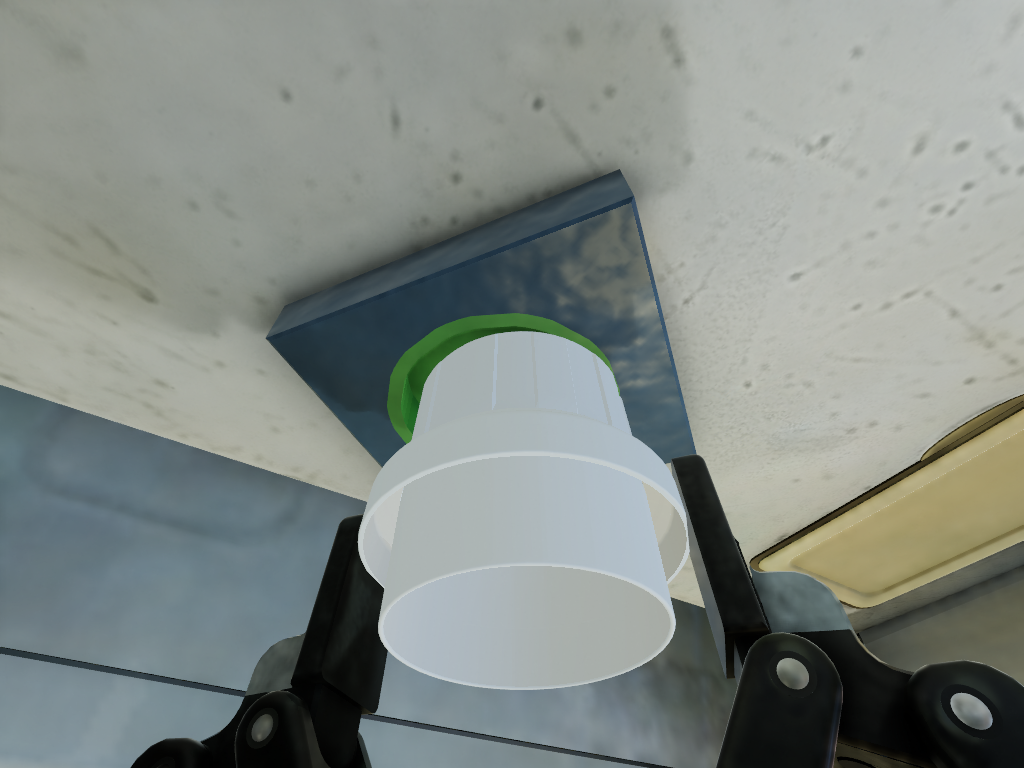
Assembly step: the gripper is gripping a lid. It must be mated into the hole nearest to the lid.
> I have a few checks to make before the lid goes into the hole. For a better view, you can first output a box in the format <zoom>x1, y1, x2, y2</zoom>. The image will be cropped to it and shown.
<zoom>290, 208, 850, 768</zoom>
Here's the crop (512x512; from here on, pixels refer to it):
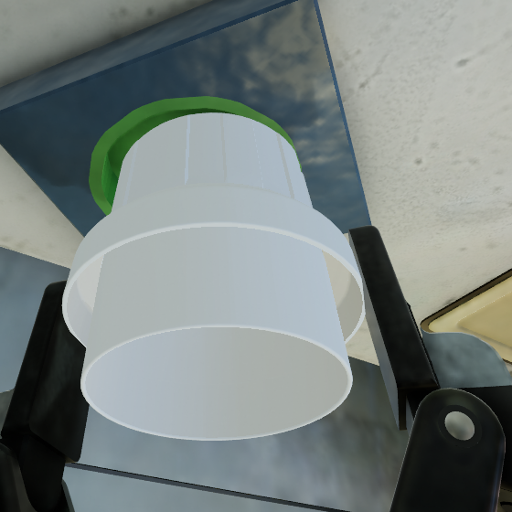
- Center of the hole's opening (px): x=195, y=184
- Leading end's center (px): x=210, y=184
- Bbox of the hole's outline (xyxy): [101, 108, 288, 243]
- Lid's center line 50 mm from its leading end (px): x=214, y=329
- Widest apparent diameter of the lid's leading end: 181 px
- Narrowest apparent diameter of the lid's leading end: 130 px
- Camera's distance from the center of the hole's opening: 15.3 cm
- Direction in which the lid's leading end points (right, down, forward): [-0.01, -0.66, 0.75]
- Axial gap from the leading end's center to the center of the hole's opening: 3 mm
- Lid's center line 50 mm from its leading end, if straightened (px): x=217, y=329
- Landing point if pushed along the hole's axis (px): x=210, y=177

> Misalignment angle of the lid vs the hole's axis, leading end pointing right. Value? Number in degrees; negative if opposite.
0.9

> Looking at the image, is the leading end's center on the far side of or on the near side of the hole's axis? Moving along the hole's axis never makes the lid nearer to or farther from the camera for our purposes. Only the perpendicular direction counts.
Near side

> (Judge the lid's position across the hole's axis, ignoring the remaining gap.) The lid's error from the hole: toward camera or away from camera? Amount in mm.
Toward camera, 3 mm.
